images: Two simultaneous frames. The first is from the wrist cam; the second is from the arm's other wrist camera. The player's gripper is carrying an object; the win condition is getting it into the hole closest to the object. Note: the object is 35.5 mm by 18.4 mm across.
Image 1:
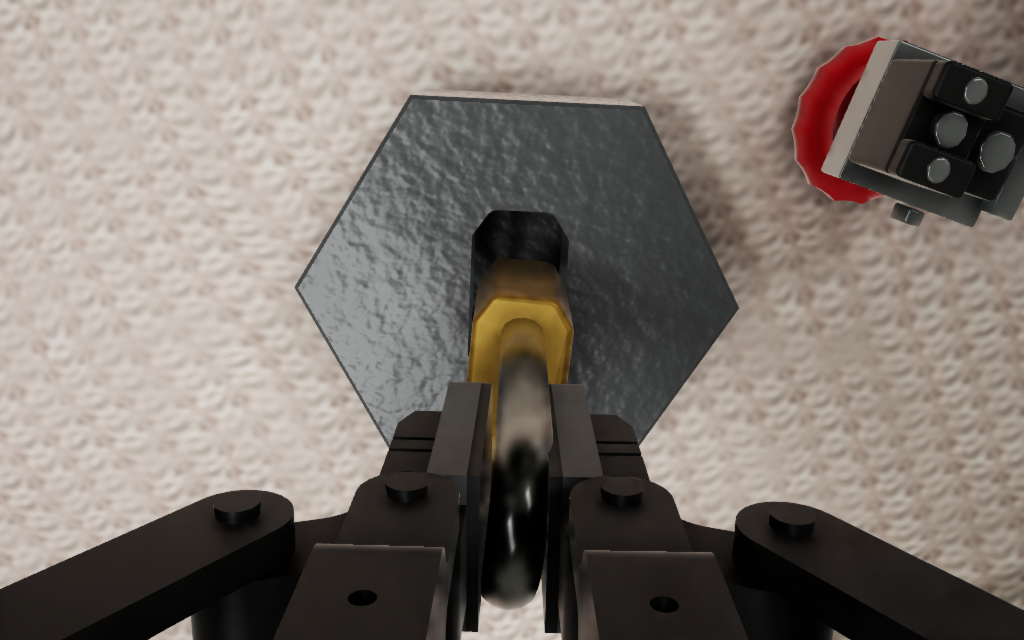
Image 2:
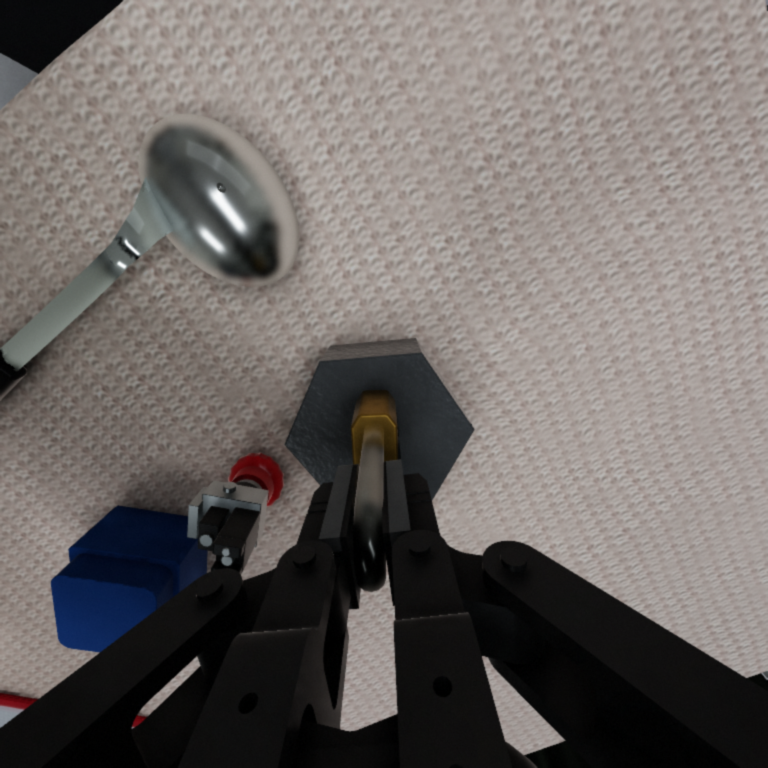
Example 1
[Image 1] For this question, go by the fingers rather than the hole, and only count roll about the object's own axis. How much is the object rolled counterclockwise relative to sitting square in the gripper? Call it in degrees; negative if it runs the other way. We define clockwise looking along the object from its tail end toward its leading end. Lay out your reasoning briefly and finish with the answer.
Across its leading end, its midline runs from (473, 335) to (558, 344)
Square in the fingers, that would run from (473, 338) to (559, 340)
So it's rolled about 5° clockwise
Answer: -5

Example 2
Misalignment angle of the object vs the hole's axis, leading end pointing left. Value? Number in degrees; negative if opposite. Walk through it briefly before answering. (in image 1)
Leading end at (516, 339)
50 mm back along its center line: (515, 430)
If it were straight, that would be at (517, 424)
The difference has a component of 1.8 px left
At about 6.06 px/mm, that's 1.8 / 6.06 = 0.3 mm
Its tail end leans asin(0.3 / 50) = 0° that way
Answer: 0

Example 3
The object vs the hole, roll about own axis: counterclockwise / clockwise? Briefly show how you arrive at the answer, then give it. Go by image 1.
Across its leading end, its midline runs from (473, 335) to (558, 344)
Matched to the hole, that would run from (473, 337) to (559, 341)
So it's rolled about 3° clockwise
Answer: Clockwise

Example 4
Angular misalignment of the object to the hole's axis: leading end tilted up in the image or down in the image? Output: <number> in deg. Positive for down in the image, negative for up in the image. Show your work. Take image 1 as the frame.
Leading end at (516, 339)
50 mm back along its center line: (515, 430)
If it were straight, that would be at (517, 424)
The difference has a component of 6.1 px down in the image
At about 5.68 px/mm, that's 6.1 / 5.68 = 1.1 mm
Its tail end leans asin(1.1 / 50) = 1° that way, so its leading end points up in the image
Answer: -1

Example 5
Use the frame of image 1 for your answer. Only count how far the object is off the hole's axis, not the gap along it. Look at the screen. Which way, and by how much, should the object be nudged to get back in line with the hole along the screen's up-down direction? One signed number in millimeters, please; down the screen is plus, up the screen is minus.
-8.4 mm

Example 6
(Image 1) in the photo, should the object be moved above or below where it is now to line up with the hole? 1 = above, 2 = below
1
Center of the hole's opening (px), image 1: (517, 298)
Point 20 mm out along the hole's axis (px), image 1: (518, 323)
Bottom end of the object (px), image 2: (376, 424)
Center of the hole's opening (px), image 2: (378, 437)
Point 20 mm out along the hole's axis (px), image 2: (377, 458)
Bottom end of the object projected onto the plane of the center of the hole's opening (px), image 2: (376, 422)
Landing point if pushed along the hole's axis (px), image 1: (516, 336)

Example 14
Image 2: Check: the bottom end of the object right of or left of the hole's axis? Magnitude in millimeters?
Left, 1.3 mm

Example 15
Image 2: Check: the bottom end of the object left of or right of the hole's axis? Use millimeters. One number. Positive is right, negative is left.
-1.3
